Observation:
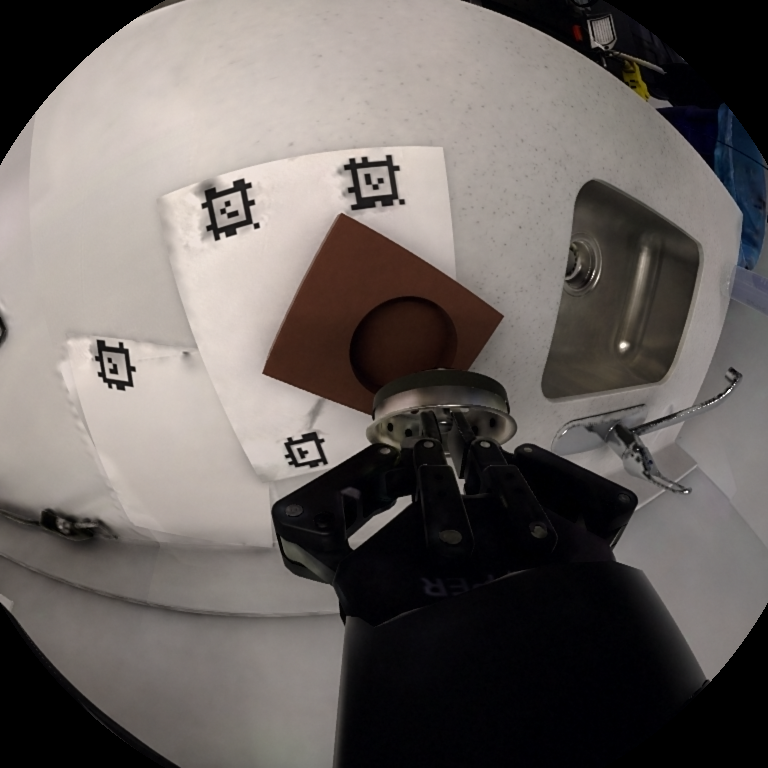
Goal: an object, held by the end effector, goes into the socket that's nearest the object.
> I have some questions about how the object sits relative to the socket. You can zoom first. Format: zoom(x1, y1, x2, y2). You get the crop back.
zoom(280, 220, 530, 470)
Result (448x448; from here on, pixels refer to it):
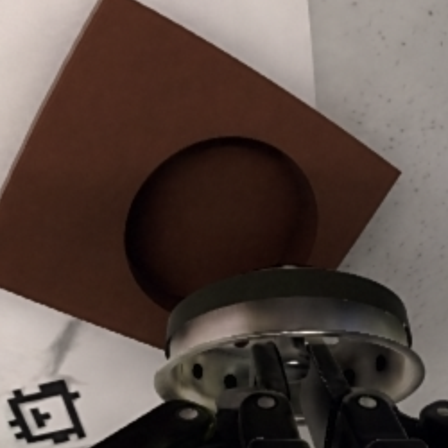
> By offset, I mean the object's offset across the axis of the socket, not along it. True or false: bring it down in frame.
False
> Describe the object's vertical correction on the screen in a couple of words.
Move it up
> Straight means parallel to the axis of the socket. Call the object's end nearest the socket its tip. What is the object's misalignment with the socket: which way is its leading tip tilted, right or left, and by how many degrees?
Right, 13 degrees
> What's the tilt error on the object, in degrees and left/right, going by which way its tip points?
13° right
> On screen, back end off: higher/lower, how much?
Lower, 31°
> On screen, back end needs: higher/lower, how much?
Higher, 31°
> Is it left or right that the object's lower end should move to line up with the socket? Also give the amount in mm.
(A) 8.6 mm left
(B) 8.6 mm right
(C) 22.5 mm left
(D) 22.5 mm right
A
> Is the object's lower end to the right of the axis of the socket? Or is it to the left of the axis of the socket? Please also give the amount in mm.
right, 8.6 mm
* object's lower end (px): (286, 298)
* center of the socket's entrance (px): (225, 235)
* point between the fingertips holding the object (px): (287, 369)
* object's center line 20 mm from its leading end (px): (288, 355)
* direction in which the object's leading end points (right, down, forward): [0.04, -0.87, 0.49]
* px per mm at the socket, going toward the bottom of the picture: 2.4
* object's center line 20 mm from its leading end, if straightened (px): (309, 332)
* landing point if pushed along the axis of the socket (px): (246, 243)
